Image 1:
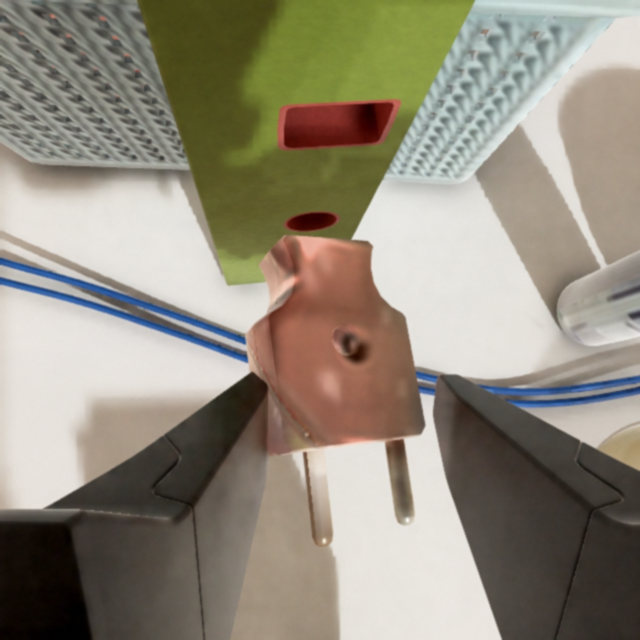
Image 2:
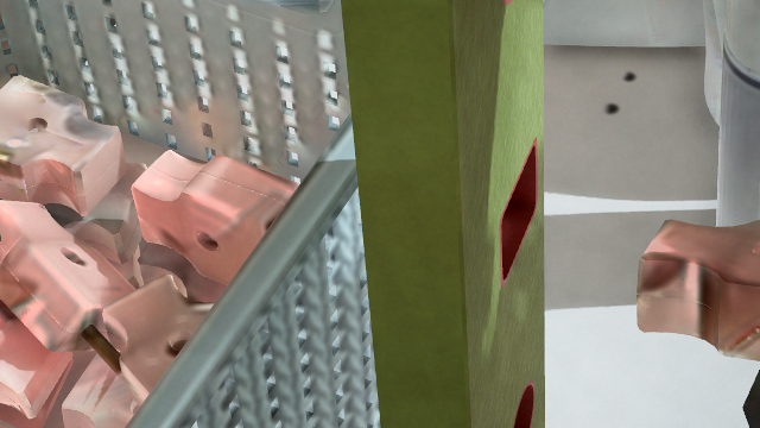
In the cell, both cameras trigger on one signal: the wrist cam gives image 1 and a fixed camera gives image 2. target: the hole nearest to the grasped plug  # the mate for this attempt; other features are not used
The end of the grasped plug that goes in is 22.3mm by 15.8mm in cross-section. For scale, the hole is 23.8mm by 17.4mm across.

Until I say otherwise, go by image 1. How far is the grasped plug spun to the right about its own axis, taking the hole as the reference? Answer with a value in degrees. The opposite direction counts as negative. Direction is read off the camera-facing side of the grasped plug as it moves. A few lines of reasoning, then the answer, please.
Across its leading end, its midline runs from (266,246) to (357,251)
Matched to the hole, that would run from (264,253) to (363,244)
So it's rolled about 20° to the right
Answer: +20

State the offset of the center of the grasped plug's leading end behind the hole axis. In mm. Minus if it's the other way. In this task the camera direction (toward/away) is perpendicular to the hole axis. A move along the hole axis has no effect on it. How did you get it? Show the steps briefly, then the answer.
Image 1: leading end at (314,249), hole at (336,126)
Image 2: leading end at (649,274), hole at (519,213)
Let g be the gap along the axis, d the offset away from image 1's camera, and s the offset to the right in image 1
s ≈ -8.4 mm
In image 1 it looks 24.2 mm out along the axis: 0.88 g + 0.48 d + 0.02 s = 24.2
In image 2 it looks 6.8 mm across the axis (down is positive): 0.6 d - 0.8 s = 6.8
Solving: g = 27.6 mm, d = 0.1 mm
Answer: +0.1

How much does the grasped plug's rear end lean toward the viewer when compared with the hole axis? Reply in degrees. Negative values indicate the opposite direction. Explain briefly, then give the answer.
If it were straight, the grasped plug would be seen about 73° from end-on
It's seen about 66° from end-on
Its rear end leans 73 - 66 = 7° toward the viewer, so its leading end points away from the viewer
Answer: +7

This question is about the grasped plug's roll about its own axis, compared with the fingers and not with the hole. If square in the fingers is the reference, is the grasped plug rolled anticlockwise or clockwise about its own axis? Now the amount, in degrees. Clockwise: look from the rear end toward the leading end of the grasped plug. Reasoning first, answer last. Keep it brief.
Across its leading end, its midline runs from (266,246) to (357,251)
Square in the fingers, that would run from (264,255) to (363,243)
So it's rolled about 23° clockwise
Answer: clockwise, 23°

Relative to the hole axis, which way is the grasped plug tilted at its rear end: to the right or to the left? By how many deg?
right, 2°

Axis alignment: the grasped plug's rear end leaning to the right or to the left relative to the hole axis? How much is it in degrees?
right, 2°
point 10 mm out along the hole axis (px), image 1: (341,168)
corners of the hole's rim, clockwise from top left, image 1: (285,107), (396,101), (378,142), (282,148)
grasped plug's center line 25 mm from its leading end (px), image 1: (330,360)
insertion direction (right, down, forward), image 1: [-0.12, -0.98, 0.15]
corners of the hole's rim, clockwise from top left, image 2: (535,141), (536,206), (502,286), (501,220)
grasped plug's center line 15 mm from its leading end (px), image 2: (728,281)
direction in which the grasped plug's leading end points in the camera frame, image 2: [-0.93, -0.08, 0.36]
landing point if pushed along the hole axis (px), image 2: (507,247)
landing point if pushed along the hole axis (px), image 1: (299,132)
